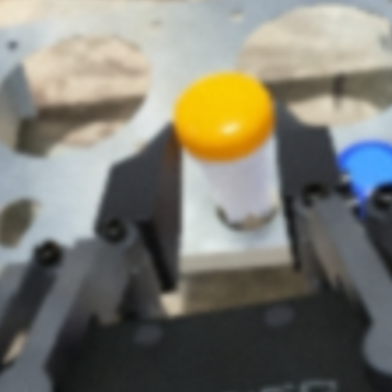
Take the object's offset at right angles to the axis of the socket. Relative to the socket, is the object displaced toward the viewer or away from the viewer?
Toward the viewer
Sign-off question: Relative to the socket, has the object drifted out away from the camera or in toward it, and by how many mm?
In toward the camera, 4 mm
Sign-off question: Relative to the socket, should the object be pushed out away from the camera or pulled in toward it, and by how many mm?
Out away from the camera, 4 mm
